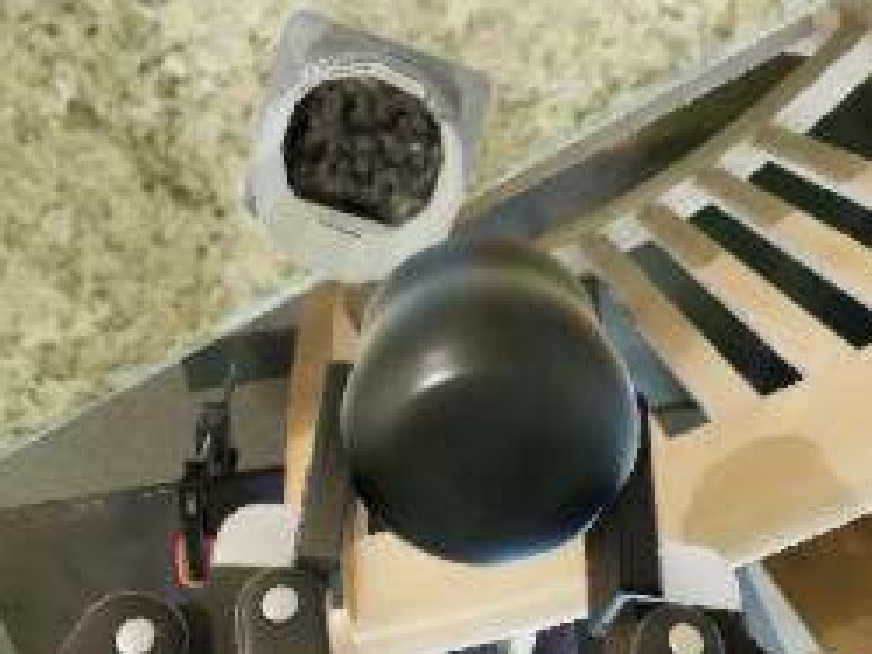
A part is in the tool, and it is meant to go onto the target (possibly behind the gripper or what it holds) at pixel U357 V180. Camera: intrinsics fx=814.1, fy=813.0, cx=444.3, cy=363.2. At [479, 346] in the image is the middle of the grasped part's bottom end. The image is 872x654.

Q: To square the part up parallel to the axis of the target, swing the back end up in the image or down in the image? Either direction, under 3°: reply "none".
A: up

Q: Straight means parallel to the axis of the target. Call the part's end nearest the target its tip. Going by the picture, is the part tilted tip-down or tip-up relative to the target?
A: tip-up

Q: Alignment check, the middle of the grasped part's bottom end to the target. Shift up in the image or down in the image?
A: up

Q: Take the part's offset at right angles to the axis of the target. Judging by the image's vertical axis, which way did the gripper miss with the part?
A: Down

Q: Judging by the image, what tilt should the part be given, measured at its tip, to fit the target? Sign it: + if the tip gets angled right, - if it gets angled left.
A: -2°

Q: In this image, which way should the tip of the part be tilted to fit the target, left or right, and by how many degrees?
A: Left, 2 degrees
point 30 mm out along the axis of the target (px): [350, 209]

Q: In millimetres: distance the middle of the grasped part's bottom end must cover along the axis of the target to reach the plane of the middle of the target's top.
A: Hard to tell when looking along the axis: roughly 3 to 20 mm. A look from the side would help.
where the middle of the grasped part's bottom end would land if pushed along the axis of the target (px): [475, 333]
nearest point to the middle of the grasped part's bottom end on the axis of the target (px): [356, 186]
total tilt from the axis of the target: 10°
